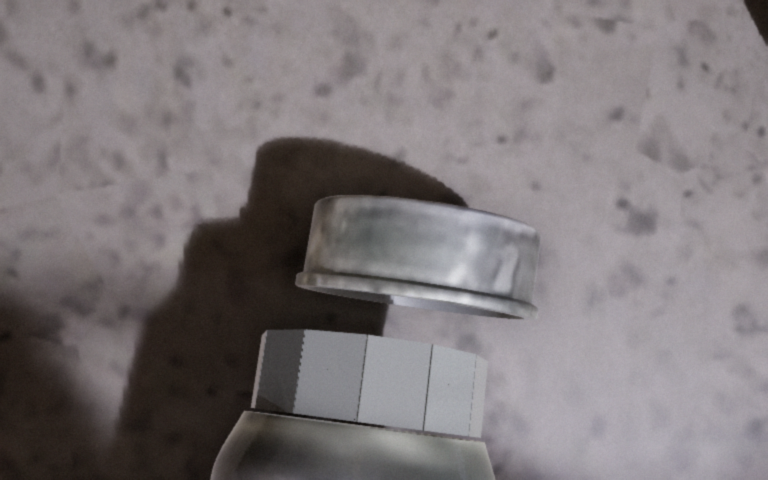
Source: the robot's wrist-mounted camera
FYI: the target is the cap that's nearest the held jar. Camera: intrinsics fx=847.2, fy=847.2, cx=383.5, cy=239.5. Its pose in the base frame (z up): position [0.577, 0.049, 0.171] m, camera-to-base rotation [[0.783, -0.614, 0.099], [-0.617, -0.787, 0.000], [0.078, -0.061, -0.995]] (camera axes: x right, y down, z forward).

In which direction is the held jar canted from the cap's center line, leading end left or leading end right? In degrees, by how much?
Left, 0.9°

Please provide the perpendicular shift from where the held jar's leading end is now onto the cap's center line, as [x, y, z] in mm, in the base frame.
[4.3, -5.3, -10.3]

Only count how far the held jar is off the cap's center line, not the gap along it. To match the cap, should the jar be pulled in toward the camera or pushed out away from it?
Pushed out

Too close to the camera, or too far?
Too close.

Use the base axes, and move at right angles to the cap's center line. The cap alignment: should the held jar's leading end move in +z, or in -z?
-z

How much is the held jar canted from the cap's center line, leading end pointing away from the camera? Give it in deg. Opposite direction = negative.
5.8

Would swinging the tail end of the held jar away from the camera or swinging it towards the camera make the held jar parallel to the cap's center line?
Away

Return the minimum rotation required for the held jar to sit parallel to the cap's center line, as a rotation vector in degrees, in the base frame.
[4, -4, 0]

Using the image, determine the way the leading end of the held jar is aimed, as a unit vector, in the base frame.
[0.71, 0.69, -0.16]
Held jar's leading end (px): [373, 348]
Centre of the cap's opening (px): [415, 301]
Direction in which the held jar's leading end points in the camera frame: [0.12, -0.97, 0.22]
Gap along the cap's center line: 9 mm
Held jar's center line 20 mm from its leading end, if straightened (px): [356, 473]
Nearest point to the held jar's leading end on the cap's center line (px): [408, 353]
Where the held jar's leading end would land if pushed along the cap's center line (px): [381, 293]
